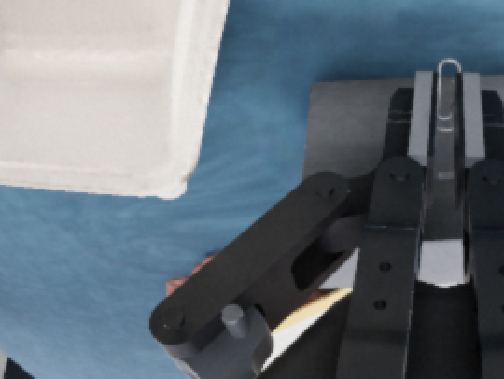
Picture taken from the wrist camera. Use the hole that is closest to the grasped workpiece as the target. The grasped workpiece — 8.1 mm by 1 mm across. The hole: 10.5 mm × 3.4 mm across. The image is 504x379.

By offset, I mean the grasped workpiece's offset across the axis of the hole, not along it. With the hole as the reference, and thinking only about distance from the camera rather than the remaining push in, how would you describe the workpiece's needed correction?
Closer to the camera
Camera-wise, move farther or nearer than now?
Nearer
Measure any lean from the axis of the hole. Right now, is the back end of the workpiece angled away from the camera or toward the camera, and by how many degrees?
Away from the camera, 3 degrees
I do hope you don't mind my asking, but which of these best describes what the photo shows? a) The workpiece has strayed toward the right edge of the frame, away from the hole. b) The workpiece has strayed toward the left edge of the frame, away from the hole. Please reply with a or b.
b
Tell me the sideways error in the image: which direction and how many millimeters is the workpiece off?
Left, 3.9 mm
